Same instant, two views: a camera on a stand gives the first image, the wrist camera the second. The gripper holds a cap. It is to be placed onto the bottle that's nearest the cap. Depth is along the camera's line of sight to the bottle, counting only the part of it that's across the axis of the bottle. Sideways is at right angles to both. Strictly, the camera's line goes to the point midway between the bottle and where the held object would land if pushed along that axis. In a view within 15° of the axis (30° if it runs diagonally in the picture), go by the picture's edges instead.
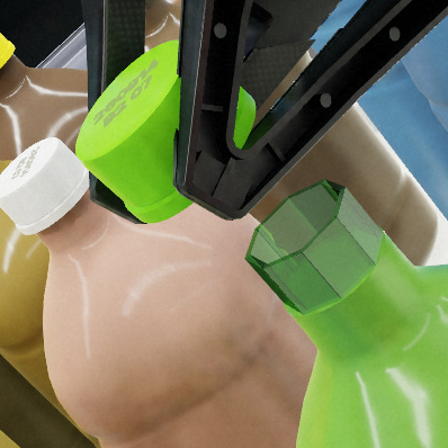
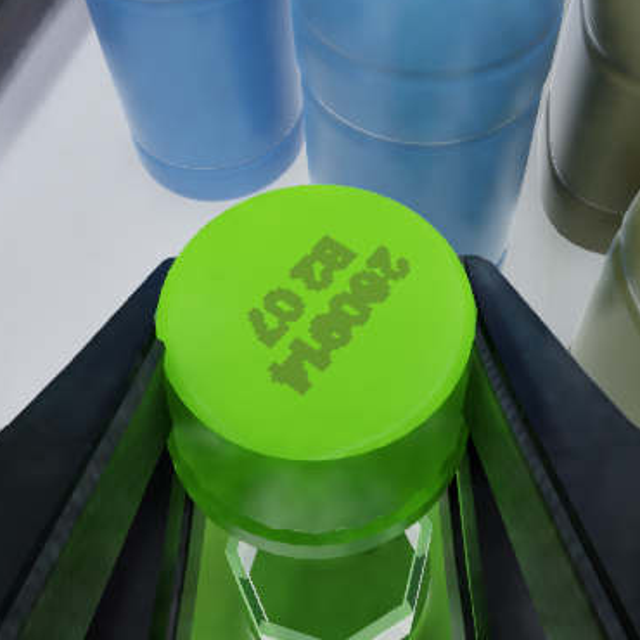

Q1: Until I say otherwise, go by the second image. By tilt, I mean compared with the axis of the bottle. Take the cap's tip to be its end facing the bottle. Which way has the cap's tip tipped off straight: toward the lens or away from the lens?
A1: Toward the lens, by 6°.
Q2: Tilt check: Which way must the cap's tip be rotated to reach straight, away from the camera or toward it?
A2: The tip must be rotated 6° away from the camera.
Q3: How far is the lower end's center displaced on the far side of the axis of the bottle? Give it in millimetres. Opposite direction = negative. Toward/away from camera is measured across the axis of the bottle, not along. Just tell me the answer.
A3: 7
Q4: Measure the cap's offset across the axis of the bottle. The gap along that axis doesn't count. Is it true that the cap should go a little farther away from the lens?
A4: No
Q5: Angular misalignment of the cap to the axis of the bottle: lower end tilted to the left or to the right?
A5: left
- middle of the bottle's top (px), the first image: (294, 223)
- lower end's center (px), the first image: (194, 157)
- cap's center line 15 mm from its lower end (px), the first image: (139, 108)
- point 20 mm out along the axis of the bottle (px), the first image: (236, 154)
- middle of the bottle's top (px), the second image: (329, 537)
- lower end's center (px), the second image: (319, 396)
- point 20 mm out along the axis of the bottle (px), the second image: (322, 489)
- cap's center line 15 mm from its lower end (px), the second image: (317, 319)
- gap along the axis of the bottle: 27 mm
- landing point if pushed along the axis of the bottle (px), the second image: (328, 474)
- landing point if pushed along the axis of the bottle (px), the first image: (275, 249)
